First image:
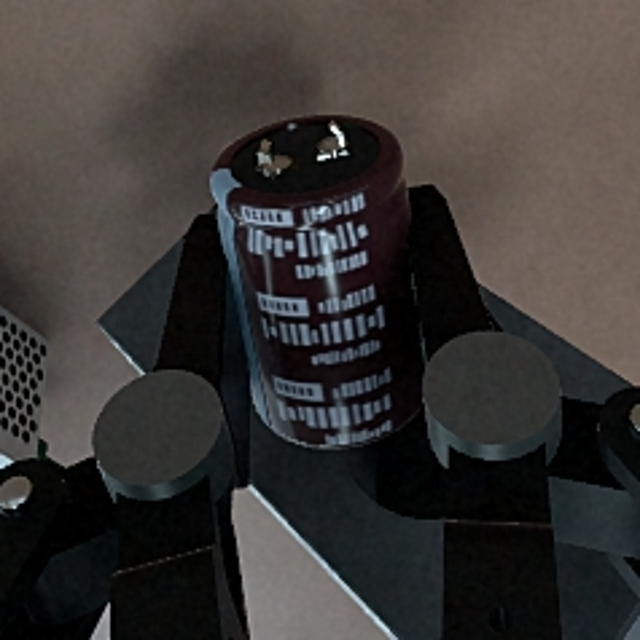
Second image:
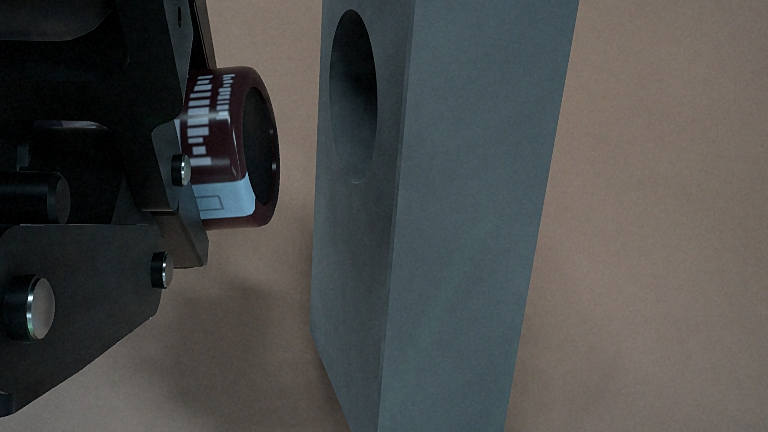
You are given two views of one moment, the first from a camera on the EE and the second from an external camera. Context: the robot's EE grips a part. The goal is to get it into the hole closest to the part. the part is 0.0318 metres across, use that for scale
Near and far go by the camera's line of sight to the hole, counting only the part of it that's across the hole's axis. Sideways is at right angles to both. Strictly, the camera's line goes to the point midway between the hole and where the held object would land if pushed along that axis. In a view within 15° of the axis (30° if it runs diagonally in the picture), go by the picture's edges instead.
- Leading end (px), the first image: (342,386)
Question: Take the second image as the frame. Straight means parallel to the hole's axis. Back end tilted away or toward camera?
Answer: away
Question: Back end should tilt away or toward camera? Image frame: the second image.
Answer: toward
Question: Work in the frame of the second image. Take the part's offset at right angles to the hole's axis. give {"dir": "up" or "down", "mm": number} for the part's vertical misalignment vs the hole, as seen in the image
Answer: {"dir": "down", "mm": 9.2}
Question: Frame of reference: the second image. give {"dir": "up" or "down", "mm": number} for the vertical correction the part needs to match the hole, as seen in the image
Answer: {"dir": "up", "mm": 9.2}
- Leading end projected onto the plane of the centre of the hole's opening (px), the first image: (373,436)
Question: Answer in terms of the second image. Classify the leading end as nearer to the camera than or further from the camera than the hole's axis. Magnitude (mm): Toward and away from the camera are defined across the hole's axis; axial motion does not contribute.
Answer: 6.9 mm nearer
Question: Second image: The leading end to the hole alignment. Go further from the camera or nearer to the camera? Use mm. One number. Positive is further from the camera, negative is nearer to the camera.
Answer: 6.9
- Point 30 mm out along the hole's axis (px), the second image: (206,101)
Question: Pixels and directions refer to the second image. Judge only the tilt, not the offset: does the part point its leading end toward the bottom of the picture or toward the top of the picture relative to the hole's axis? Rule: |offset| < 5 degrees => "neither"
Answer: neither
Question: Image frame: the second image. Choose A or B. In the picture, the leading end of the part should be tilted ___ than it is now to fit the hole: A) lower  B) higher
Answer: A
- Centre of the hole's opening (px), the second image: (350,97)
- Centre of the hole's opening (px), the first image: (430,417)
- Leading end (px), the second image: (261,146)
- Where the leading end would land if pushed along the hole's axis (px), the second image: (362,142)
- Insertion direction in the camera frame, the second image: [0.95, -0.07, 0.31]
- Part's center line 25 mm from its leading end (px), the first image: (322,265)
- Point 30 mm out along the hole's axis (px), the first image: (390,339)
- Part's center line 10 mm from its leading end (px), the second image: (212,150)
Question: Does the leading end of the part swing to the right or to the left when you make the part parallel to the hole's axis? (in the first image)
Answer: Right
